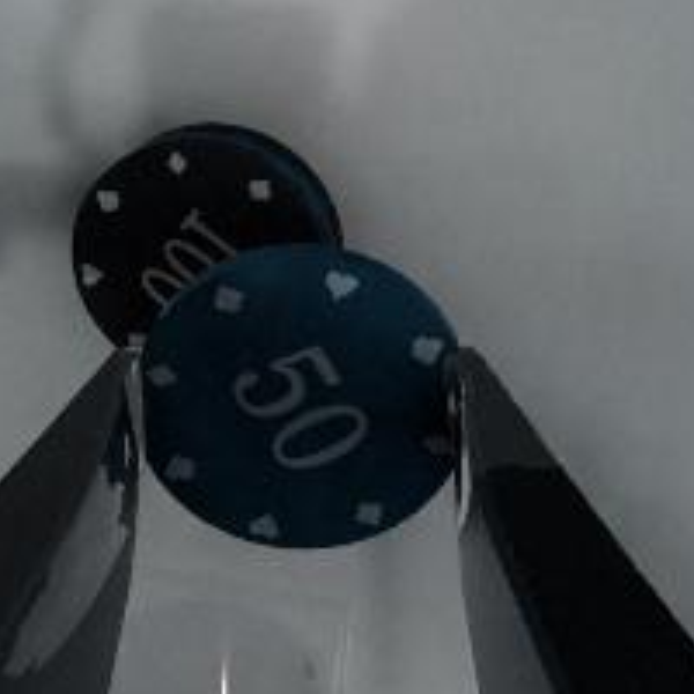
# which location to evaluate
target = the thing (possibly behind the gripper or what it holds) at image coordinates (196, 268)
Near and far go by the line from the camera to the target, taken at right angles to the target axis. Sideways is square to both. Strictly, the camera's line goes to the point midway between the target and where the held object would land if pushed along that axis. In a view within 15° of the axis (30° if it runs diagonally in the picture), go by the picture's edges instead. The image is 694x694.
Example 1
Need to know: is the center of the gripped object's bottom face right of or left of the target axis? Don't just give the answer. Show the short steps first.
Leading end at [302, 393], target at [196, 268]
Gap along the axis ≈ 23.9 mm
Pushed straight on, it lands at [335, 292]
Its miss has a component of 135.4 px right
Scale that way ≈ 6.98 px/mm
Offset = 135.4 / 6.98 = 19.4 mm
So: right

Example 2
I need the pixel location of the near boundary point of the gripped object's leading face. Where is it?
[372, 257]

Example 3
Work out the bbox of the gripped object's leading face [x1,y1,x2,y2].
[138, 244, 467, 529]

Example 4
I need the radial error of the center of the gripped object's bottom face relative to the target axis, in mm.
20.5 mm
